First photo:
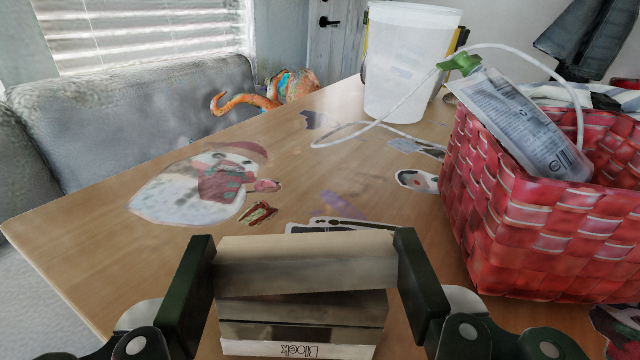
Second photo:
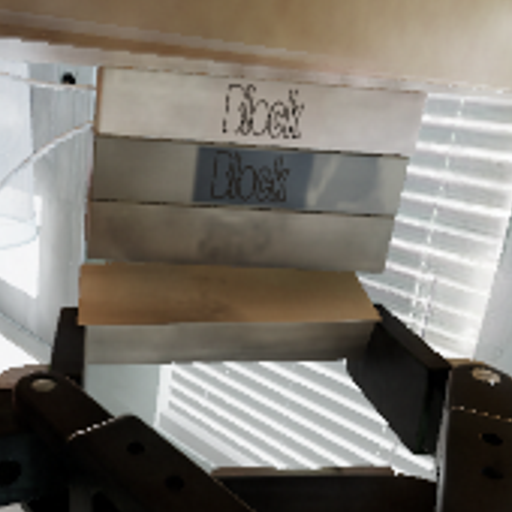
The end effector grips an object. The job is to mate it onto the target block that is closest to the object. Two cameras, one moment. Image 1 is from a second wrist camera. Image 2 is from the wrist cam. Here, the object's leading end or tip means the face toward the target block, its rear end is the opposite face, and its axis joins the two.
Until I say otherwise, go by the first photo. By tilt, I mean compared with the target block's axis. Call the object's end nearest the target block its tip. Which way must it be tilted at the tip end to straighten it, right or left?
left

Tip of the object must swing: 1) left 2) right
1

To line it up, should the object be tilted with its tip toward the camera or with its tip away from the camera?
Tilt it 20° with its tip away from the camera.

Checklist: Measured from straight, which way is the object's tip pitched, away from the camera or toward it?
The tip is pitched 20° toward the camera.

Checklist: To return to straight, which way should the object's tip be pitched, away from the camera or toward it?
The tip should be pitched 20° away from the camera.

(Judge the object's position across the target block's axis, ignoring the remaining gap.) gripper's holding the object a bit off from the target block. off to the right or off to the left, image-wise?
to the right

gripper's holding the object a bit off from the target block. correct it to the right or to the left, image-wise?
to the left

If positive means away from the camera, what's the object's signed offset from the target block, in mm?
-4.4 mm

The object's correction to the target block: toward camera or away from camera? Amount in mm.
Away from camera, 4.4 mm.

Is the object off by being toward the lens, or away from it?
Toward the lens, 4.4 mm.

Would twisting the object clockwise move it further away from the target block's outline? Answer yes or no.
No
